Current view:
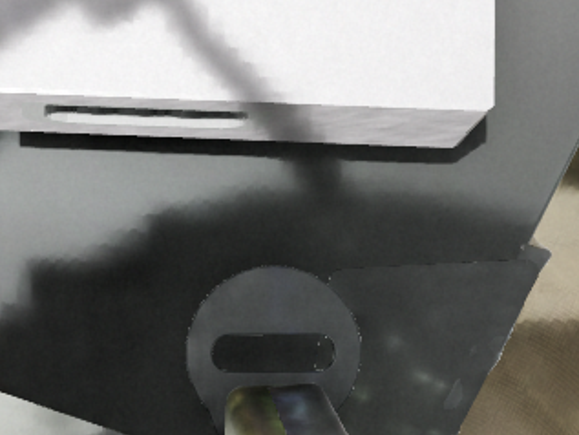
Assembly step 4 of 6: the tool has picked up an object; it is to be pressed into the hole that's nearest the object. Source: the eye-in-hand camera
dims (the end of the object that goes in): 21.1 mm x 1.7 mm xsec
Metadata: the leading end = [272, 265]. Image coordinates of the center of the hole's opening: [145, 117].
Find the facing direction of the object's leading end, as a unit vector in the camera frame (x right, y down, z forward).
[0.00, -1.00, 0.00]
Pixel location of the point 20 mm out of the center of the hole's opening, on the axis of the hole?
[139, 268]
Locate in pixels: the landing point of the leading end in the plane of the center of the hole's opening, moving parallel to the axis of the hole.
[276, 100]
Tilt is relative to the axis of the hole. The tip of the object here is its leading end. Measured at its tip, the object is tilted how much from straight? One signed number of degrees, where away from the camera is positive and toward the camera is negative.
-8°
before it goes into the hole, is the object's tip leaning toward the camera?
yes
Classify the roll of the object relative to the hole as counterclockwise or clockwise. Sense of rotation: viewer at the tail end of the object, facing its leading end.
counterclockwise
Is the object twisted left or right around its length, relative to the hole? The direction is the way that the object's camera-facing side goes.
left
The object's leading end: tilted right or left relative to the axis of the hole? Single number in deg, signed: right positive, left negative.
-2
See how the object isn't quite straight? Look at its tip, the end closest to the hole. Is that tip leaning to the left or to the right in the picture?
Left
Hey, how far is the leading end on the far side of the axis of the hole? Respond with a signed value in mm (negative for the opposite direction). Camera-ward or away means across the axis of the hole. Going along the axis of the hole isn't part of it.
-6.6
